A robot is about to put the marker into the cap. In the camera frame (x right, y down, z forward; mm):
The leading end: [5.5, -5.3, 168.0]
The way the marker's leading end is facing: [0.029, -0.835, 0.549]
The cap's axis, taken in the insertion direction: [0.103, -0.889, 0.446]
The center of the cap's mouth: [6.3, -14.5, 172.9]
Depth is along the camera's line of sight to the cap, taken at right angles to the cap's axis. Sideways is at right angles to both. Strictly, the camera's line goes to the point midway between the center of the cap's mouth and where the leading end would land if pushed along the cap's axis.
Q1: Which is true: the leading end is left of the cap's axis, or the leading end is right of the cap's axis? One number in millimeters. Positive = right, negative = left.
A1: 0.3

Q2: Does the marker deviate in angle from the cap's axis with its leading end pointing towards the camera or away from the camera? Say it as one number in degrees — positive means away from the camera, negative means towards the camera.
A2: 7

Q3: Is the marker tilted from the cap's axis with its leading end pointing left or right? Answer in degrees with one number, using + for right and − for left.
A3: -4

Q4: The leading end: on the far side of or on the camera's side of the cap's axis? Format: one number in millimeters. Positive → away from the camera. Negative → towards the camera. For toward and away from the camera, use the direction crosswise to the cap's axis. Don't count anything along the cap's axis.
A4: -0.3
